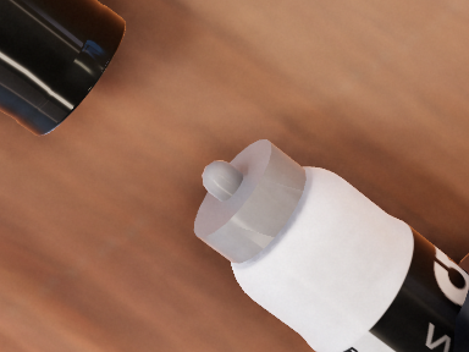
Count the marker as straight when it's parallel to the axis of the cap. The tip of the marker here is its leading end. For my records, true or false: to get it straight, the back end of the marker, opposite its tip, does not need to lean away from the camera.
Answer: False
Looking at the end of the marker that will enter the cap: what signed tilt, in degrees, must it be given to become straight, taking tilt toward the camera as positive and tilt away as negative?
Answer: 3°
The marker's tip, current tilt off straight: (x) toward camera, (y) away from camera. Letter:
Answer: y
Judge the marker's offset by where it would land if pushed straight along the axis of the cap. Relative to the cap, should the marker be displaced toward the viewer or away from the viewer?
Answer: Away from the viewer
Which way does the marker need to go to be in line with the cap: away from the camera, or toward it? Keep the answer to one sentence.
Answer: It needs to go away from the camera.
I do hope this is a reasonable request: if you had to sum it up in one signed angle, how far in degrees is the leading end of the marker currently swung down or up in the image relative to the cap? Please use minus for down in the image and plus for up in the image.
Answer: +2°
